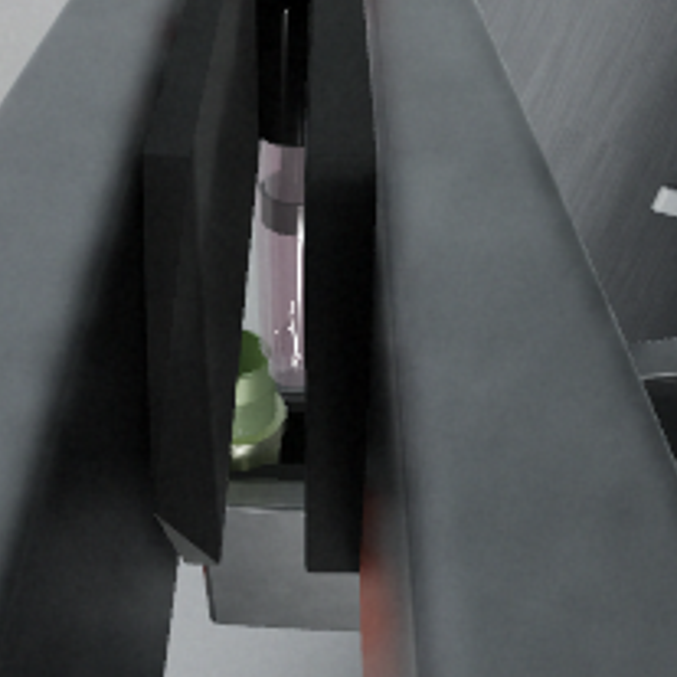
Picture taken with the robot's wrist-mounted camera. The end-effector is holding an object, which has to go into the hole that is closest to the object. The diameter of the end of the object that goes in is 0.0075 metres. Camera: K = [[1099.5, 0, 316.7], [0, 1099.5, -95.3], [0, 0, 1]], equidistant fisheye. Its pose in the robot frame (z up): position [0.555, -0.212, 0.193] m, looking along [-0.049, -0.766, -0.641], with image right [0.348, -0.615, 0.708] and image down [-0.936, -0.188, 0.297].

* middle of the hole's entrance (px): (235, 352)
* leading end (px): (295, 370)
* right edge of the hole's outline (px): (267, 352)
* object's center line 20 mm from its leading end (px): (294, 213)
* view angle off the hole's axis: 43.6 degrees
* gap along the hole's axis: 5.8 mm
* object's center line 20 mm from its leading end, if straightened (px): (296, 225)
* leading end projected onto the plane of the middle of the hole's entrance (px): (295, 405)
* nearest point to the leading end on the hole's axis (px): (233, 317)
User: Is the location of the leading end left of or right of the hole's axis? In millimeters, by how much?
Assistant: 6.5 mm right
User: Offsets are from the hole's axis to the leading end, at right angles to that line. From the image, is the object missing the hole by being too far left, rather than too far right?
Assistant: No
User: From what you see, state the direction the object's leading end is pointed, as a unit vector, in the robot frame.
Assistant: [-0.91, -0.41, 0.08]
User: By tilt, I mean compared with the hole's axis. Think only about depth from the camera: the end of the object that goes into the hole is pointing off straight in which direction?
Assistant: Toward the camera
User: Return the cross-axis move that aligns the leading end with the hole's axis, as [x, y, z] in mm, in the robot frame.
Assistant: [0.2, -0.6, -10.4]
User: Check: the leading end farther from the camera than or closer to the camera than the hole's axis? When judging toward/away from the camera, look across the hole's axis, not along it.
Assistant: closer
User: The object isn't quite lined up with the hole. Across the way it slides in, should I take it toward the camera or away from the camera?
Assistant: away
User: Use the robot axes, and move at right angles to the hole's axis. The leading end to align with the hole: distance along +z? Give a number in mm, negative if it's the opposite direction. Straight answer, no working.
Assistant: -10.4
